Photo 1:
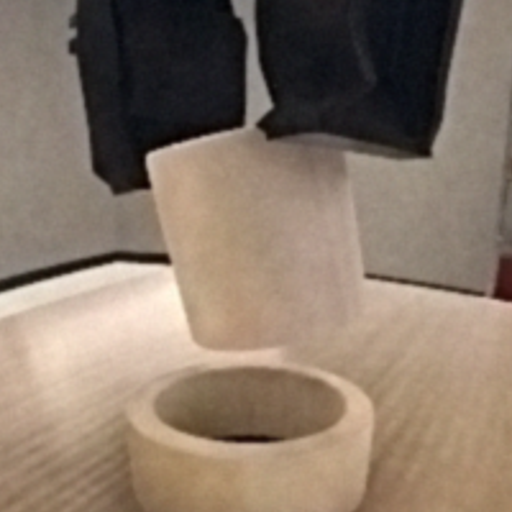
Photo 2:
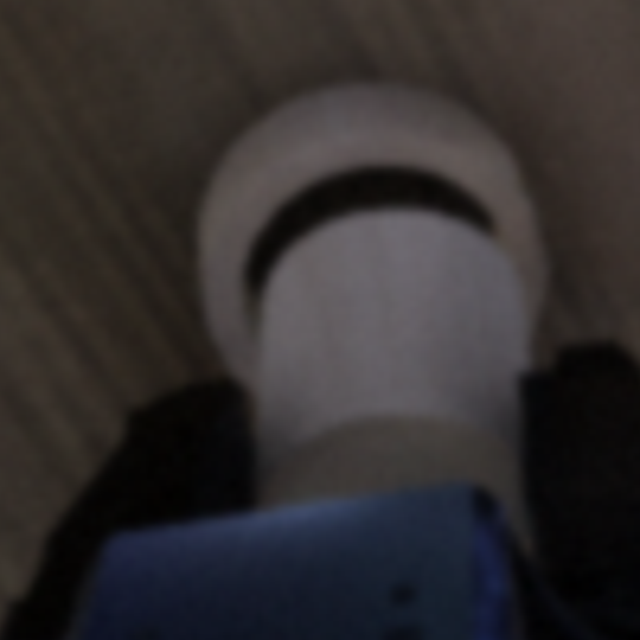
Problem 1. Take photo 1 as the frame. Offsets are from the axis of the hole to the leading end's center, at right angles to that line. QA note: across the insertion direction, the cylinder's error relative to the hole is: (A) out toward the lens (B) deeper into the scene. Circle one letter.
B
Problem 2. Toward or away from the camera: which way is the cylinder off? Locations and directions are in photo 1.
Away from the camera
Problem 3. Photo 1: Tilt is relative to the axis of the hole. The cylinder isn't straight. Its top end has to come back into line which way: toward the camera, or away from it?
away
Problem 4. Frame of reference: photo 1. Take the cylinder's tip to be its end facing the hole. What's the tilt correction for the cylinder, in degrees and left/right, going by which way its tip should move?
14° left
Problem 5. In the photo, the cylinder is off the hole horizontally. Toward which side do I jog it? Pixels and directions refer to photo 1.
The left side
